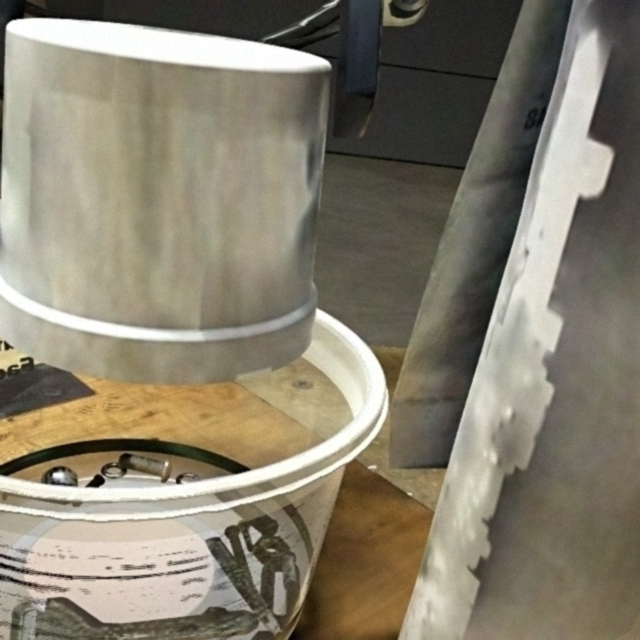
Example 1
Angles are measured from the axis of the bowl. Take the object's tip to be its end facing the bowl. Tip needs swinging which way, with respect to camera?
Away from the camera.
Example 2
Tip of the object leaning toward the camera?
Yes
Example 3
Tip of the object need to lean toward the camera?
No
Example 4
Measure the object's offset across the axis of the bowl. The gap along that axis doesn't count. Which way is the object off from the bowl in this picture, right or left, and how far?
Right, 4.9 mm
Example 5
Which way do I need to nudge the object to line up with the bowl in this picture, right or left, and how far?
Left, 4.9 mm
